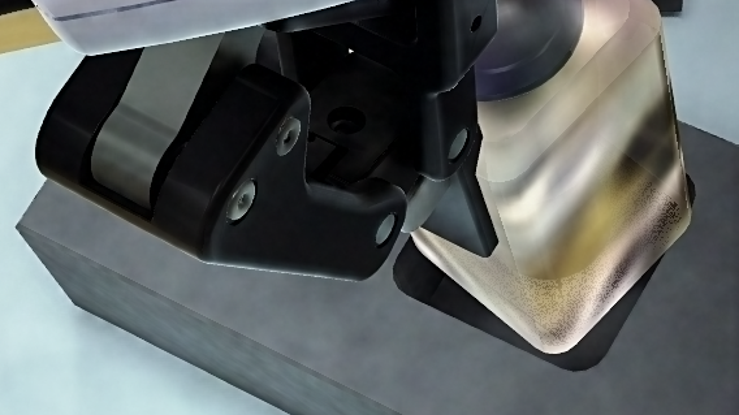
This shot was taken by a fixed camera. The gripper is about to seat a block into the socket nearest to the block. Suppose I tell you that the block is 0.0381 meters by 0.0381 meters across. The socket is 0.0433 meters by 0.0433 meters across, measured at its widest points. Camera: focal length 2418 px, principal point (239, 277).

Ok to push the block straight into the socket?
No. Twist the block 14° anticlockwise, as seen from its top. Then slide it straight in.
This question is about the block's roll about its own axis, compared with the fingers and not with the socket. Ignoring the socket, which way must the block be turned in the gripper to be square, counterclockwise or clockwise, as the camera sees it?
It must be turned counterclockwise in the gripper.
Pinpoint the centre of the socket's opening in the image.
(542, 232)
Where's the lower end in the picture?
(551, 226)
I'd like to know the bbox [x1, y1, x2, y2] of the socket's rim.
[381, 91, 707, 382]
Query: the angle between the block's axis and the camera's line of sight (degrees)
25°
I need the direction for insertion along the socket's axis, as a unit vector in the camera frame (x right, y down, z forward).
[0.24, 0.41, 0.88]
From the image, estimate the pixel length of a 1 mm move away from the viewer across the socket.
5.0
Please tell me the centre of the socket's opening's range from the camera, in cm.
44.0 cm
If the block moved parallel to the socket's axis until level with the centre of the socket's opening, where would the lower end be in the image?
(552, 231)
